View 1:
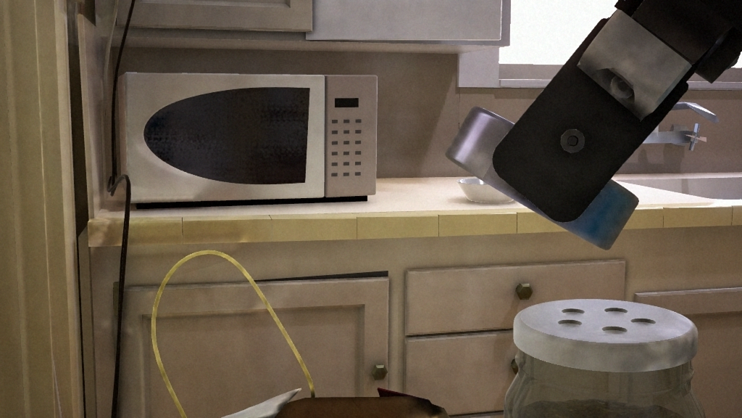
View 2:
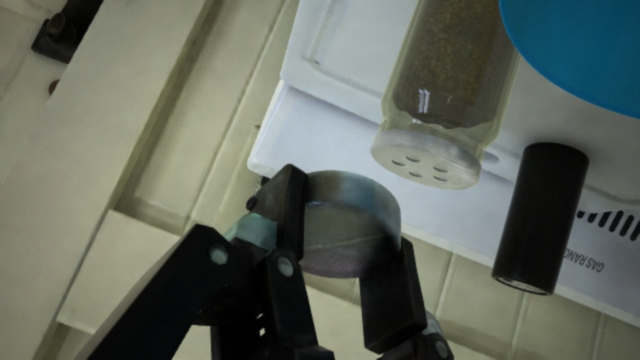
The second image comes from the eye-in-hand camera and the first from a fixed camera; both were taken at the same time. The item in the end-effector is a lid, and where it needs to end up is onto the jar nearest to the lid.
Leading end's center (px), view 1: [524, 202]
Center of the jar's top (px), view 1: [603, 319]
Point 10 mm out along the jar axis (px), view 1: [604, 274]
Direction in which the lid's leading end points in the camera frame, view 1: [-0.50, 0.86, 0.13]
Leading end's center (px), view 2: [336, 212]
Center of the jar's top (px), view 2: [421, 169]
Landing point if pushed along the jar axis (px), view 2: [358, 152]
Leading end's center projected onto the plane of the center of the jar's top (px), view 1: [523, 299]

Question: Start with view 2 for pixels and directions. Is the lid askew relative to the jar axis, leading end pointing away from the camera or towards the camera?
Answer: Away

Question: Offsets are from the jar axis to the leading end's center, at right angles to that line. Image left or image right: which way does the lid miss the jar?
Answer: Image left

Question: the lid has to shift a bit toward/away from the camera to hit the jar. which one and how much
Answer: toward, 5.0 mm

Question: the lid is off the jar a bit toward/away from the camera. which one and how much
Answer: away, 5.0 mm

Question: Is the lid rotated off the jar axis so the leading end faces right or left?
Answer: Left

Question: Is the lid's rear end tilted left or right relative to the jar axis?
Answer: Right

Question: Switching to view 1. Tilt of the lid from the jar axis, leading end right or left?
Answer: Left
